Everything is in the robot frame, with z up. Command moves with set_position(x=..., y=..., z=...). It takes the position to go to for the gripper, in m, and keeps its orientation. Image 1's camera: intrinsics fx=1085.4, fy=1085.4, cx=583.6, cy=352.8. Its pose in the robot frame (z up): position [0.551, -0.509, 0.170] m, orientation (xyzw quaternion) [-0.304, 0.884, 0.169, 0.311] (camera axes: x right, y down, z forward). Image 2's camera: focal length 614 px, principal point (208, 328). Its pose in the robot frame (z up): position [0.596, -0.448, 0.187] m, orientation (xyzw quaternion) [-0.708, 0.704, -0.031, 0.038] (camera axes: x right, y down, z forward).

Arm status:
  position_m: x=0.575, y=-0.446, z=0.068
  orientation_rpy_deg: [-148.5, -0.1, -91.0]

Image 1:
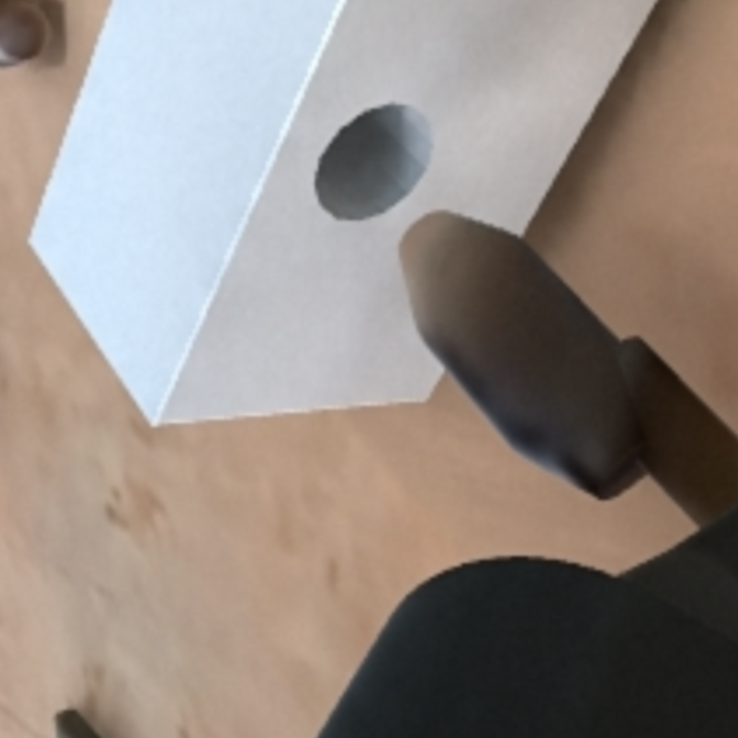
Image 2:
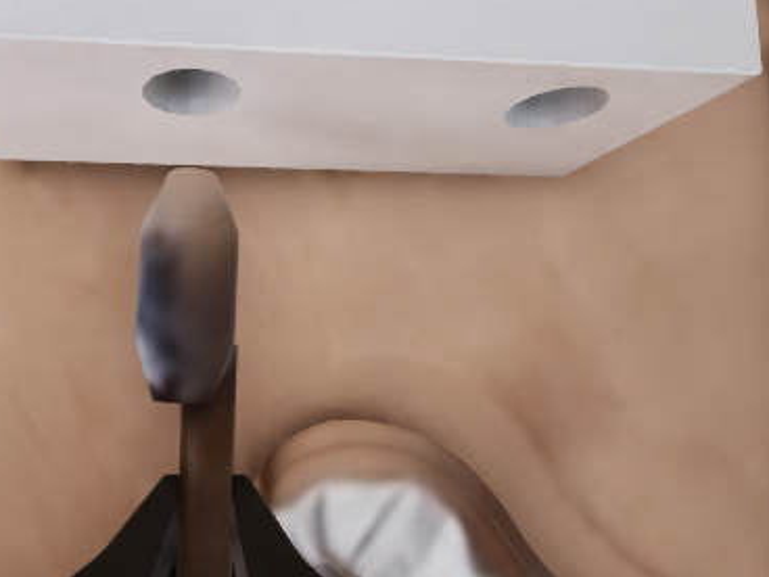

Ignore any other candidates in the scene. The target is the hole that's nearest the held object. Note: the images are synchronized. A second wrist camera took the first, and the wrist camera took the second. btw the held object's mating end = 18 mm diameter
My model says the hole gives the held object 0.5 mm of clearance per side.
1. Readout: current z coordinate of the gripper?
0.068
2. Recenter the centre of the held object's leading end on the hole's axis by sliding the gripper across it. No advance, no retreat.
set_position(x=0.575, y=-0.446, z=0.064)
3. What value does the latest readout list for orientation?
[-148.5, -0.1, -91.0]
